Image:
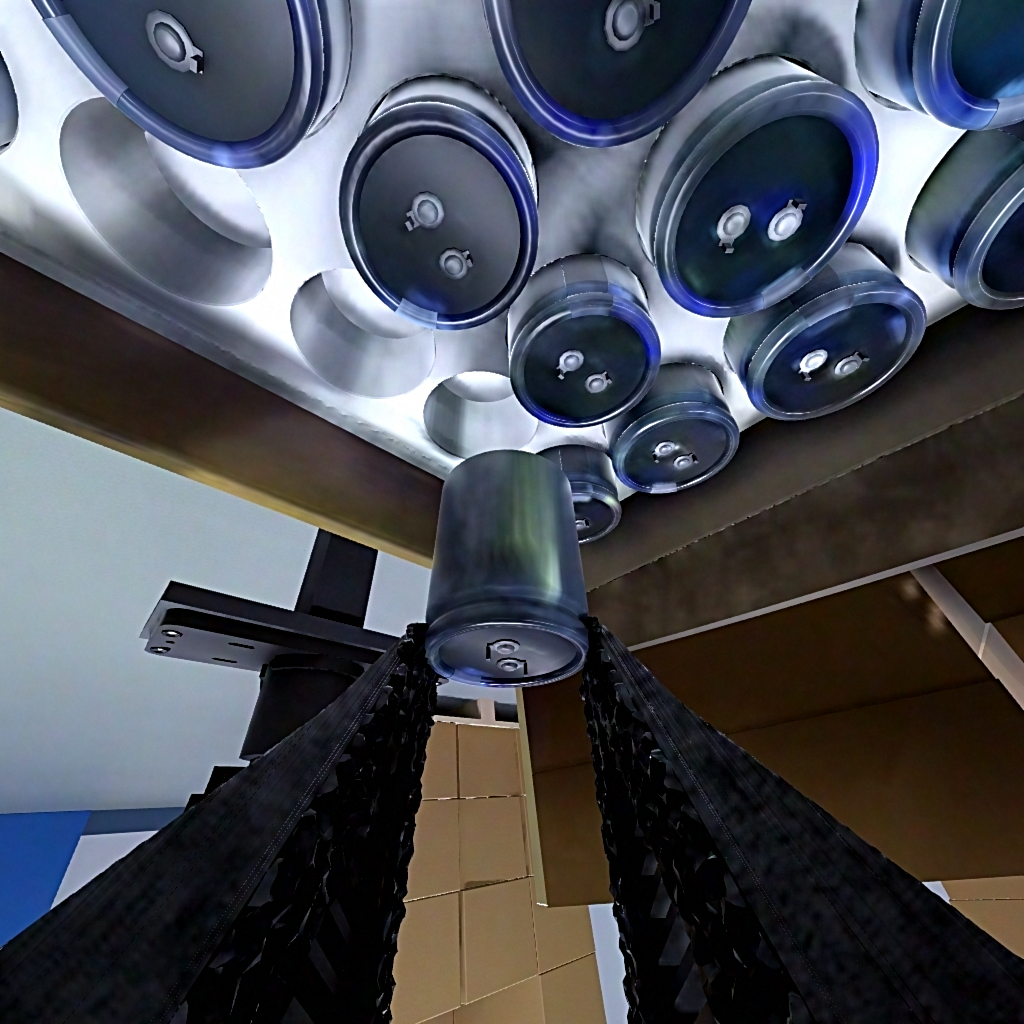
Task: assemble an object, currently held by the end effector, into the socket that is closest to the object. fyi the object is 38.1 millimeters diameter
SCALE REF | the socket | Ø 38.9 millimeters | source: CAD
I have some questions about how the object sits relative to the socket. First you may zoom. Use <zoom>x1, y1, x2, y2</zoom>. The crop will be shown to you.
<zoom>270, 320, 700, 750</zoom>
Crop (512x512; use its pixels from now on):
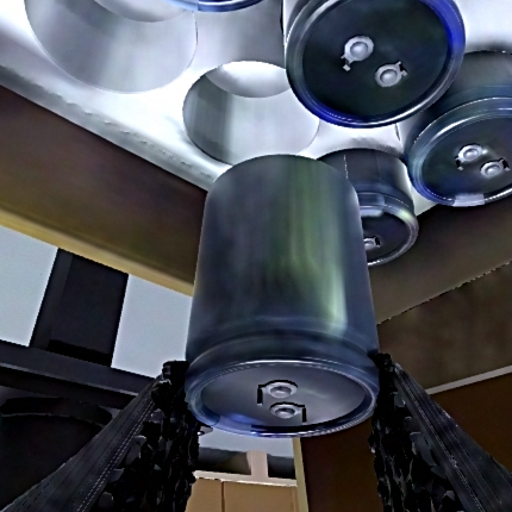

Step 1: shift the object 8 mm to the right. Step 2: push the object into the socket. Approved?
No. That move goes the wrong way. Tilt the object's tail end 5° away from the viewer, pivoting on its leading end. Move the object 8 mm to the left. Then slide it straight in.
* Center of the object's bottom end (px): (281, 209)
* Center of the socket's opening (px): (251, 120)
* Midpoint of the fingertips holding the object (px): (283, 383)
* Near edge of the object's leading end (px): (284, 150)
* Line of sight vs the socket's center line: 42°
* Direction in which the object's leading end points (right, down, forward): [-0.01, -0.76, 0.65]
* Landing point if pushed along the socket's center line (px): (280, 121)
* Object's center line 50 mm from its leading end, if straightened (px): (284, 413)
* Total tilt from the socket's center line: 5°
